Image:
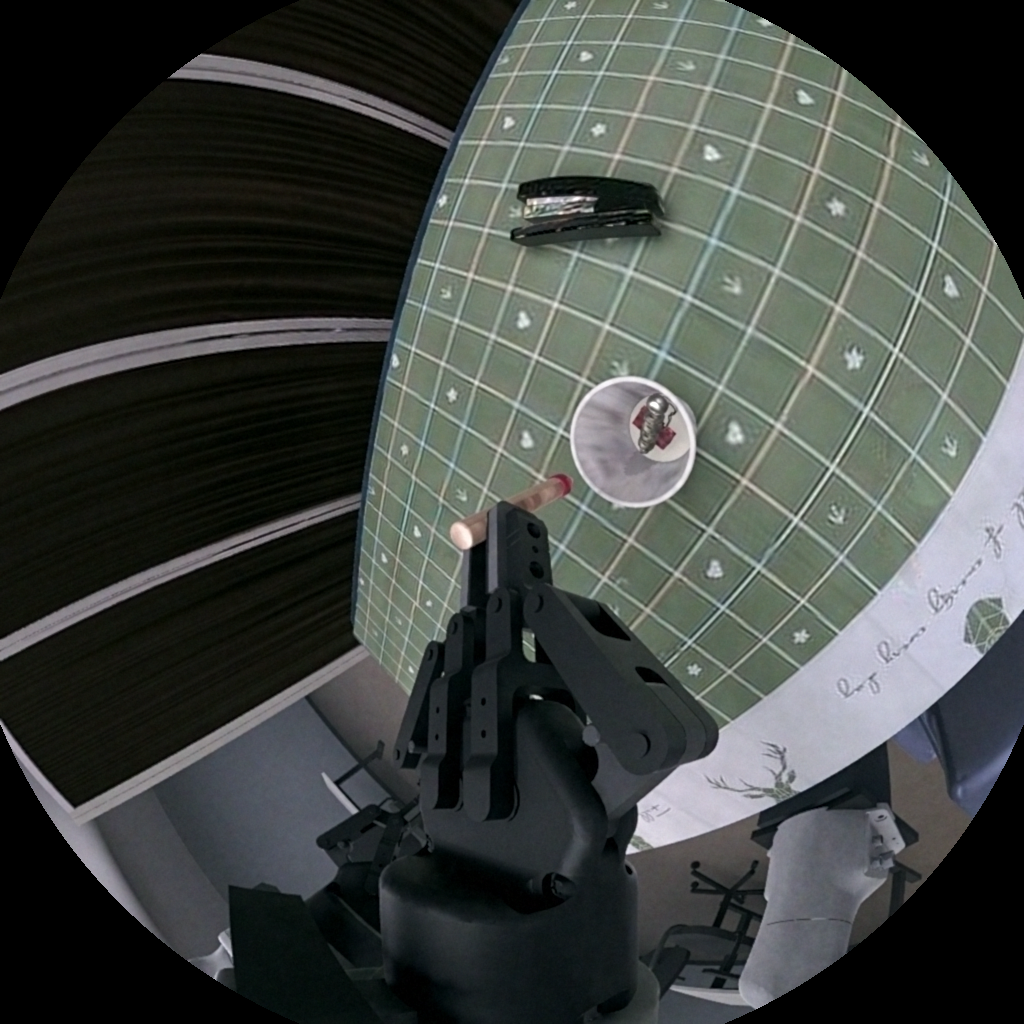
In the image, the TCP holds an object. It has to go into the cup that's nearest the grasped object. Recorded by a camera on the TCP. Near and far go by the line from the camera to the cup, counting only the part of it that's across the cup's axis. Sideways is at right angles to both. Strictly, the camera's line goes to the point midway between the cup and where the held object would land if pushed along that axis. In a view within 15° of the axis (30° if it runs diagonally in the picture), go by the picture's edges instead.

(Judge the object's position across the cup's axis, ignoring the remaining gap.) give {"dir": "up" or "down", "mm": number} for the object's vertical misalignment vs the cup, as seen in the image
{"dir": "down", "mm": 3}

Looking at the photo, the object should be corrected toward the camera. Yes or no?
Yes

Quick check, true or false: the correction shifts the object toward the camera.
True

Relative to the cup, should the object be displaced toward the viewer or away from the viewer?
Toward the viewer
